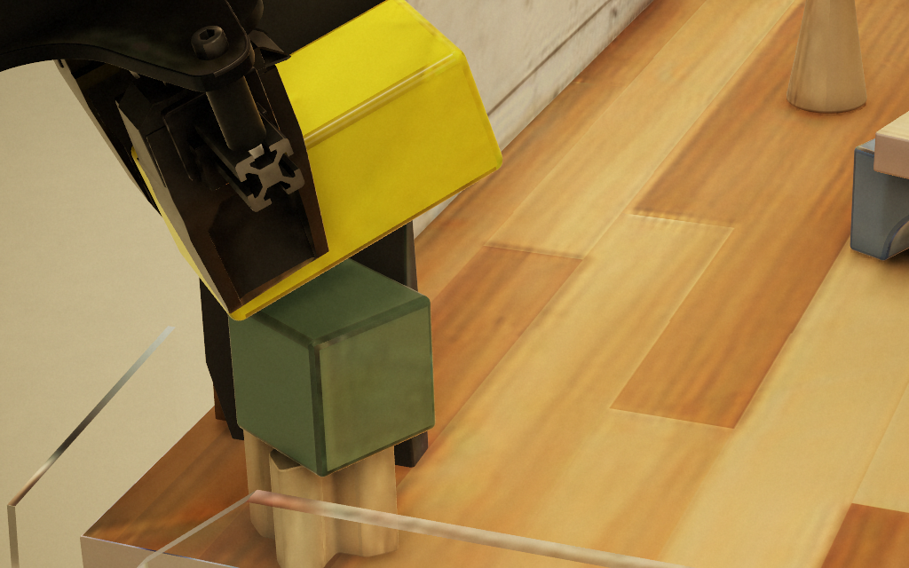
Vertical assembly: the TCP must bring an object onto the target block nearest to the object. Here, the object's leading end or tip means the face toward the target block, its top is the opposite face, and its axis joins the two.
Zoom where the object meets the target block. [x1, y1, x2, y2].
[190, 0, 630, 440]
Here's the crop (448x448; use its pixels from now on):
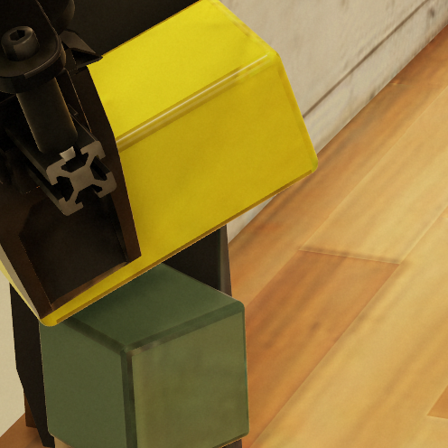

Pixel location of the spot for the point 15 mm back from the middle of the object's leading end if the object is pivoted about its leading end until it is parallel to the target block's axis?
(151, 142)

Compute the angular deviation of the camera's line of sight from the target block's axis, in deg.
64.1

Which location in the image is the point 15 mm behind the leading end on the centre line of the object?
(130, 156)

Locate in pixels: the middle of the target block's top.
(140, 301)

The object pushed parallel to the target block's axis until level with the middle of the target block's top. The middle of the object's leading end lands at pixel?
(161, 298)

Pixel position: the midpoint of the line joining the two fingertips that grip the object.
(47, 233)

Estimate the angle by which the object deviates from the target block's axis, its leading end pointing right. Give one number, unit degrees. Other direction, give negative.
15.7

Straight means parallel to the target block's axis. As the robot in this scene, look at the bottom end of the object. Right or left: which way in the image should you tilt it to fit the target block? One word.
left

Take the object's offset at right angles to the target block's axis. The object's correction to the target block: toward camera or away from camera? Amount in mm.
Toward camera, 0.8 mm.

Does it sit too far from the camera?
Yes.

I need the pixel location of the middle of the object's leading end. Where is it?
(156, 216)

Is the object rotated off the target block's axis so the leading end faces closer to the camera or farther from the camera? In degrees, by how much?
14.8° farther

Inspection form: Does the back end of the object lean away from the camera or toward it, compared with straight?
The back end leans 14.8° toward the camera.

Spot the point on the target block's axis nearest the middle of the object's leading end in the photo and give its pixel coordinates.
(135, 219)

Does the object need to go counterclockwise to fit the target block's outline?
Yes

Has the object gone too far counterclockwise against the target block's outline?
No

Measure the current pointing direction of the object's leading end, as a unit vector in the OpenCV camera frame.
[0.28, 0.72, 0.64]

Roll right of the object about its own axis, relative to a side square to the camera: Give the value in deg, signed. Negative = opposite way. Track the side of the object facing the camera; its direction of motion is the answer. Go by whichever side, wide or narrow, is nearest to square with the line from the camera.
12.0
